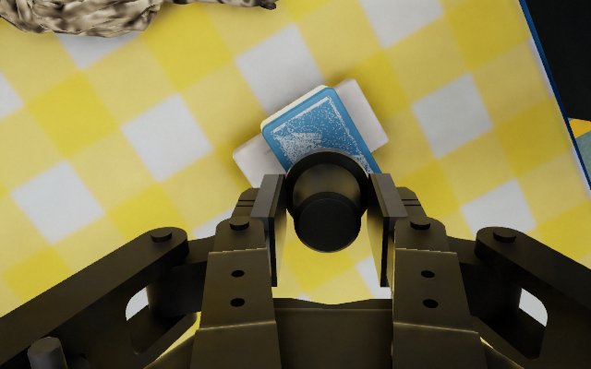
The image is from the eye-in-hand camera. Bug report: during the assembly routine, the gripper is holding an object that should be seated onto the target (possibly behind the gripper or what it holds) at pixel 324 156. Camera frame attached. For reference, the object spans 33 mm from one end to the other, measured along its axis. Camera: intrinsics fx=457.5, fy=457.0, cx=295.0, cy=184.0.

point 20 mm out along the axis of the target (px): (334, 167)
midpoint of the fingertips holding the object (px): (327, 207)
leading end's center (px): (326, 187)
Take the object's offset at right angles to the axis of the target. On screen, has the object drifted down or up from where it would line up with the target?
Down
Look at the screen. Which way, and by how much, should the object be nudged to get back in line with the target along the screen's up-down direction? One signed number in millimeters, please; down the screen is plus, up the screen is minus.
-10.7 mm
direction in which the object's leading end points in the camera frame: [0.05, -0.33, 0.94]
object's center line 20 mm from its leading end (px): (327, 208)
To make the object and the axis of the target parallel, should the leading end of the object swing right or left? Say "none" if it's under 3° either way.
left
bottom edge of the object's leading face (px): (325, 226)
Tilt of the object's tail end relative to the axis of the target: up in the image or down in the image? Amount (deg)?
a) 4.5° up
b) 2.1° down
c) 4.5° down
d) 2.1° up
c
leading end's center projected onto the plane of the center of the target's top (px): (324, 183)
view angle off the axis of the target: 14.8°
